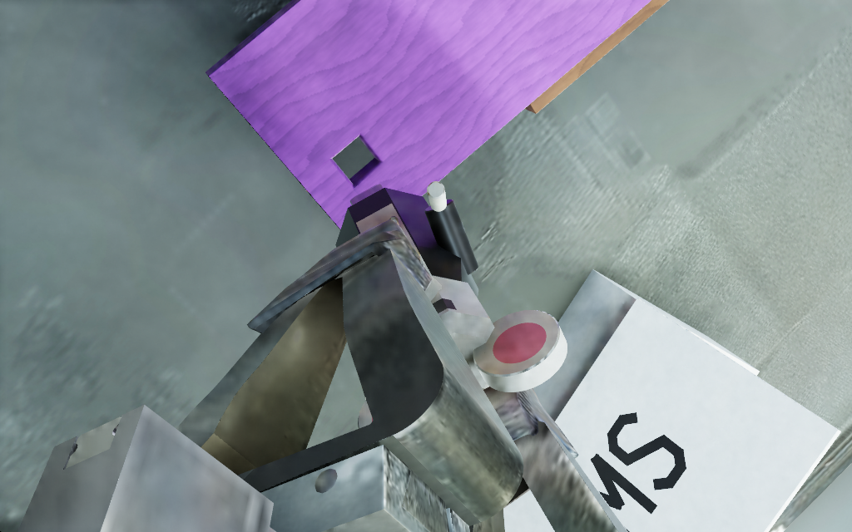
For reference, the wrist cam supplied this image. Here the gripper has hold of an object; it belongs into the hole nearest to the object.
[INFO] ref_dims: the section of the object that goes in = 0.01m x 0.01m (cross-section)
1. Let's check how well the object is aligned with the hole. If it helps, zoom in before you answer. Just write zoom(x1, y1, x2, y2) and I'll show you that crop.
zoom(270, 120, 400, 250)
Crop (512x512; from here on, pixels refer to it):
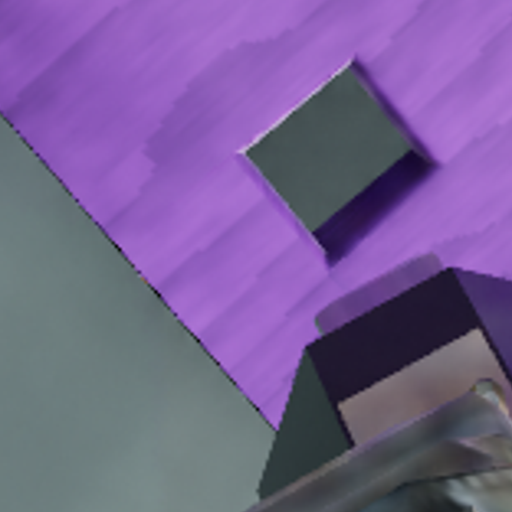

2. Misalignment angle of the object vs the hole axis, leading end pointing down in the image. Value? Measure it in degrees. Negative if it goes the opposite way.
-4

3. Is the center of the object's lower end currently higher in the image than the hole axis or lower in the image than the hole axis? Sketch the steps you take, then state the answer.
Leading end at x=393, y=316, hole at x=342, y=161
Gap along the axis ≈ 24.0 mm
Pushed straight in, it lands at x=296, y=224
Its miss has a component of 57.6 px down in the image
Scale that way ≈ 12.08 px/mm
Offset = 57.6 / 12.08 = 4.8 mm
Final answer: lower

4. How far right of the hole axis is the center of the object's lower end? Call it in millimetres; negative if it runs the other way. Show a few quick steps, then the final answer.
Leading end at x=393, y=316, hole at x=342, y=161
Gap along the axis ≈ 24.0 mm
Pushed straight in, it lands at x=296, y=224
Its miss has a component of 48.8 px left
Scale that way ≈ 12.16 px/mm
Offset = 48.8 / 12.16 = 4.0 mm
Final answer: -4.0

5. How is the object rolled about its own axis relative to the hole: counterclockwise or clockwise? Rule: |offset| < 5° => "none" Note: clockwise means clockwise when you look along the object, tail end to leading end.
clockwise
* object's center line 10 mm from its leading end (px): x=421, y=372
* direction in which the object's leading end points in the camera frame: [-0.25, -0.46, 0.85]
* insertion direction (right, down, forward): [-0.38, -0.37, 0.85]
